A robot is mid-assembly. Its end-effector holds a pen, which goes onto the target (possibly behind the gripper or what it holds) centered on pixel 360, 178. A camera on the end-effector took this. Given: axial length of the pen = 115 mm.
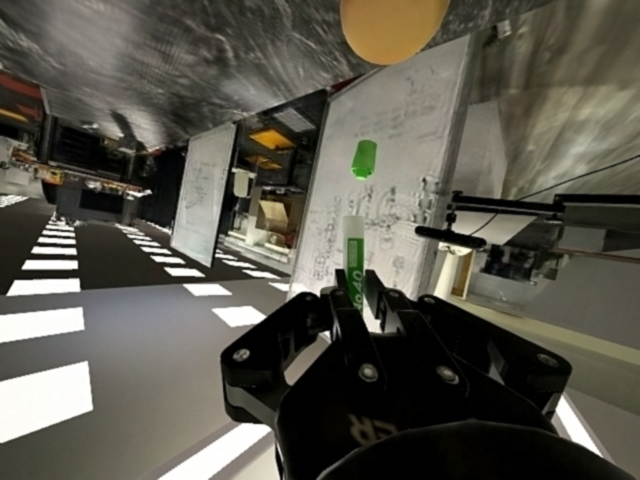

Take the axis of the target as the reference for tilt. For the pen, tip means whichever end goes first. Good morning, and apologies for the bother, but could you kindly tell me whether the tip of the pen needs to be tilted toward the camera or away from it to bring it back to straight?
Toward
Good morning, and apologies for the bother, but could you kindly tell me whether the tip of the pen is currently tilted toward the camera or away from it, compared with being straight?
Away
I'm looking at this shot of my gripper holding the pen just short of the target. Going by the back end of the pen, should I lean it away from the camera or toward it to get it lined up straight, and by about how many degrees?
Away from the camera, 3.7°
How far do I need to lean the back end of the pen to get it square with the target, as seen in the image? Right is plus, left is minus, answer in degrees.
-10.5°
